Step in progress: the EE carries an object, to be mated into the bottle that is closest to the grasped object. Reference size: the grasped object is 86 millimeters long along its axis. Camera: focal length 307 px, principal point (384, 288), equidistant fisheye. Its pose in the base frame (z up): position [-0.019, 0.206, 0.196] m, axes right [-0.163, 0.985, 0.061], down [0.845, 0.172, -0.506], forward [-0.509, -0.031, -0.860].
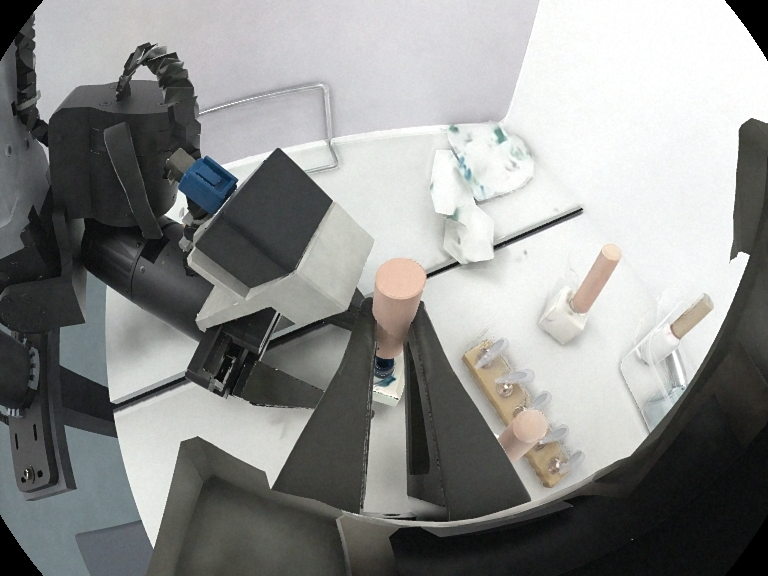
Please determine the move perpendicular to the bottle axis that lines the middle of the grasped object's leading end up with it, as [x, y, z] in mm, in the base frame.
[2.1, 0.1, 0.0]

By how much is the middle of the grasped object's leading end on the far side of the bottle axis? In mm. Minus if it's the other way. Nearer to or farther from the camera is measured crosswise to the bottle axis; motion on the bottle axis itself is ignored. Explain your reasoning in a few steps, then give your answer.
Leading end at (384, 355), bottle at (383, 360)
Gap along the axis ≈ 2.0 mm
Pushed straight in, it lands at (384, 356)
Its miss has a component of 3.8 px farther from the camera
Scale that way ≈ 1.82 px/mm
Offset = 3.8 / 1.82 = 2.1 mm
Answer: +2.1

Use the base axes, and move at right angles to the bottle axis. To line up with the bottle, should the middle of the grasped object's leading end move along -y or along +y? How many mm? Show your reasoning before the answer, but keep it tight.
Move right ≈ 0.2 mm, along [0.03, 1.00, 0.00]
Move farther from the camera ≈ -2.1 mm, along [-1.00, 0.03, 0.00]
y: 0.2 × 1.0 + -2.1 × 0.03 = 0.1 mm
Answer: +y, 0.1 mm

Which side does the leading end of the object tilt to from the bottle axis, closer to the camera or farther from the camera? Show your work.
Leading end at (384, 355)
50 mm back along its center line: (391, 322)
If it were straight, that would be at (392, 314)
The difference has a component of 8.6 px closer to the camera
At about 2.47 px/mm, that's 8.6 / 2.47 = 3.5 mm
Its rear end leans asin(3.5 / 50) = 4° that way, so its leading end points farther from the camera
Answer: Farther

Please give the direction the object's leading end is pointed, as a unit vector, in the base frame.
[-0.07, 0.00, -1.00]
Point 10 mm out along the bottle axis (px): (385, 354)
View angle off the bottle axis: 17 degrees
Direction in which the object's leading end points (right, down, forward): [-0.05, 0.45, 0.89]
